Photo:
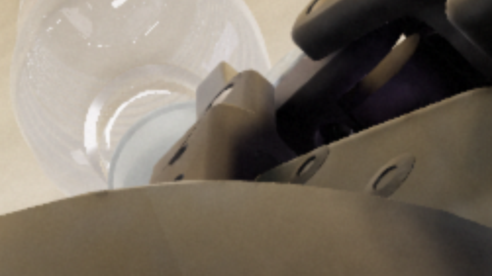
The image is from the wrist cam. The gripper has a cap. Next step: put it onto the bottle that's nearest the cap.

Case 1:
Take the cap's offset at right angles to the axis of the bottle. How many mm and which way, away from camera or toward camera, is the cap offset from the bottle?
3.5 mm toward the camera.
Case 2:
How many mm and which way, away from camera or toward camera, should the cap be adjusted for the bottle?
3.5 mm away from the camera.
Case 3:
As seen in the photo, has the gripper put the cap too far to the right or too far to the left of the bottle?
It has put it too far to the right.
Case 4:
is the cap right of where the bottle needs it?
yes
